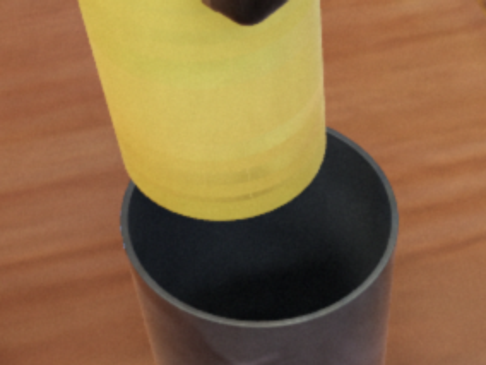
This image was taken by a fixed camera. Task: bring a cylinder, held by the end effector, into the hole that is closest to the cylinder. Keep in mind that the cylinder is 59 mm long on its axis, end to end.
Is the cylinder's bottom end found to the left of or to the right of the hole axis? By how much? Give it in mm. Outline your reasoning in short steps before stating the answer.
Leading end at (225, 142), hole at (261, 213)
Gap along the axis ≈ 15.4 mm
Pushed straight in, it lands at (232, 210)
Its miss has a component of 28.6 px left
Scale that way ≈ 6.36 px/mm
Offset = 28.6 / 6.36 = 4.5 mm
Answer: left, 4.5 mm

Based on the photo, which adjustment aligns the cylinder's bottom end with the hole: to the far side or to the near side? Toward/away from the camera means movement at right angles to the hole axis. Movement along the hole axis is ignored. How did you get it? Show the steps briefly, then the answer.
Leading end at (225, 142), hole at (261, 213)
Gap along the axis ≈ 15.4 mm
Pushed straight in, it lands at (232, 210)
Its miss has a component of 4.7 px to the far side
Scale that way ≈ 4.89 px/mm
Offset = 4.7 / 4.89 = 1.0 mm
Answer: near side

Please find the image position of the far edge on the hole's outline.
(251, 117)

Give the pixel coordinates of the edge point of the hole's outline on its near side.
(272, 321)

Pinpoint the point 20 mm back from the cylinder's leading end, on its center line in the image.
(208, 36)

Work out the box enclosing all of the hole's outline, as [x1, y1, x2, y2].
[128, 118, 391, 321]

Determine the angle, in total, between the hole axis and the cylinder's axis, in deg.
2 degrees
